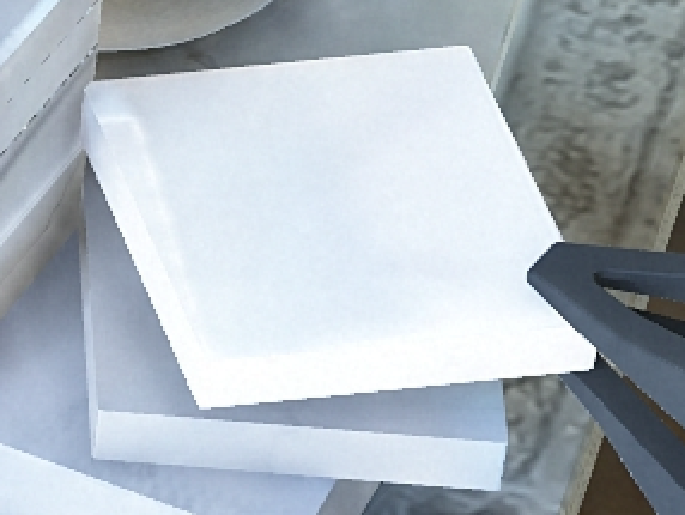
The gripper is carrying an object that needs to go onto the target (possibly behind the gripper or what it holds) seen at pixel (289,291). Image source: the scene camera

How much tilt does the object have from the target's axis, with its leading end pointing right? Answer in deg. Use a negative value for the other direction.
-1
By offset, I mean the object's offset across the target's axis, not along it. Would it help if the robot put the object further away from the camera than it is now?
No
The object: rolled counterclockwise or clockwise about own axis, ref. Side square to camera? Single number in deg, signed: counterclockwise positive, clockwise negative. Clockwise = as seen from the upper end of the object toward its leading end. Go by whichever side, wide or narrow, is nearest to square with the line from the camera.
+24
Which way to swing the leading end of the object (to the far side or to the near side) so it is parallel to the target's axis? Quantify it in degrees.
near side, 4 deg
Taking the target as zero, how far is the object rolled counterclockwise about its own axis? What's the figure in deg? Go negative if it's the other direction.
+15
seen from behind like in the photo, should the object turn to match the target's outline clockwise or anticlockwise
clockwise
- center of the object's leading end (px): (330, 246)
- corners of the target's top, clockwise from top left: (80, 148), (481, 171), (510, 441), (85, 418)
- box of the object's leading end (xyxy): [77, 86, 594, 418]
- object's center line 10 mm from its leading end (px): (335, 215)
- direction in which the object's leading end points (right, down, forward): [-0.10, 0.75, 0.66]
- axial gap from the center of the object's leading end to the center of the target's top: 13.5 mm
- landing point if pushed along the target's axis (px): (324, 290)
